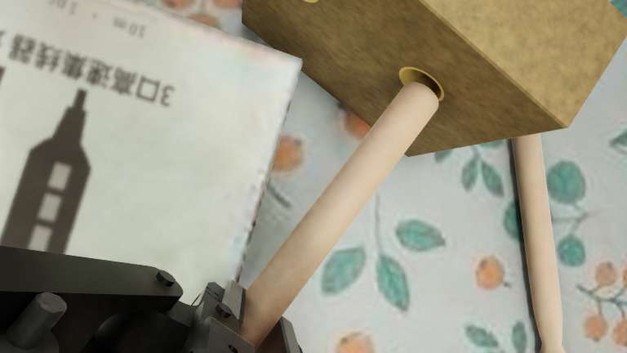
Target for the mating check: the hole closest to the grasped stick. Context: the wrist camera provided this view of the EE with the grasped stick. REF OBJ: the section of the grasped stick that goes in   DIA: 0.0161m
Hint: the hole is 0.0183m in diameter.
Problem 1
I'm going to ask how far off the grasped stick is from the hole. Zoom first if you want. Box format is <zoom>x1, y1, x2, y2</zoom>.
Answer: <zoom>350, 50, 500, 200</zoom>
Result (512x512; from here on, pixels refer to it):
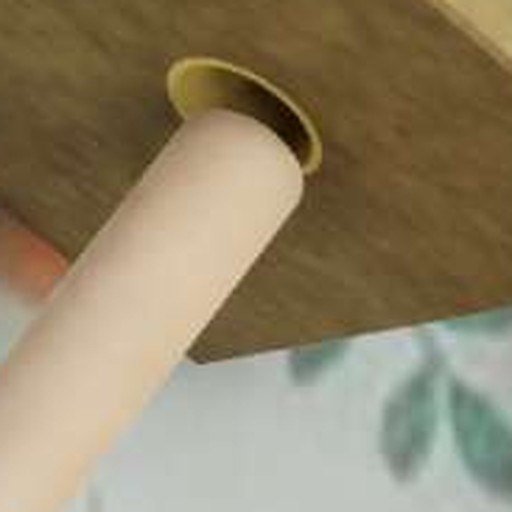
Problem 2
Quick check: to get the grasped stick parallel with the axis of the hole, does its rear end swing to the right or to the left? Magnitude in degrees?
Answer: Right, 1.8°
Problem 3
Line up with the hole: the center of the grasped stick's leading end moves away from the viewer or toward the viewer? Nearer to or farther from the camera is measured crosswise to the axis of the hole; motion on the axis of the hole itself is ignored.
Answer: Away
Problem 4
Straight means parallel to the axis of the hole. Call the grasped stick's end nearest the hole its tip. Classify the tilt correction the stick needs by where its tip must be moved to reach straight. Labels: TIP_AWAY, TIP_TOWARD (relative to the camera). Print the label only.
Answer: TIP_AWAY
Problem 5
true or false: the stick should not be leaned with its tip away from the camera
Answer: false
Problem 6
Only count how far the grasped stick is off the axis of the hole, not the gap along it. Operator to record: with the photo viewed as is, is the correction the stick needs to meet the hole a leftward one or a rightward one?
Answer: Leftward
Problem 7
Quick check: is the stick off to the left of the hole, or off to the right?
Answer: It's off to the right.
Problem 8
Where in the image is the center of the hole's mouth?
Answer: x=242, y=119
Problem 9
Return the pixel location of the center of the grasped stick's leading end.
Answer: x=260, y=137
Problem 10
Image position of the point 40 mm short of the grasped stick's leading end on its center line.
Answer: x=54, y=405
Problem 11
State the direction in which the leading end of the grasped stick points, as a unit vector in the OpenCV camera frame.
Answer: [0.61, -0.79, 0.09]
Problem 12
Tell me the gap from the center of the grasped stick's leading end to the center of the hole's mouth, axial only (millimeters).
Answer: 1.8 mm
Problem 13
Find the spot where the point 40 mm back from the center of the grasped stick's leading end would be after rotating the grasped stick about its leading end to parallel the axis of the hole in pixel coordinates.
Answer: x=65, y=409
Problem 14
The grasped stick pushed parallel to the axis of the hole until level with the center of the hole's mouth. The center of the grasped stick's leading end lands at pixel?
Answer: x=268, y=125
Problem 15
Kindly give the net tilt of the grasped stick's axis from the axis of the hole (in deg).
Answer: 3.1°
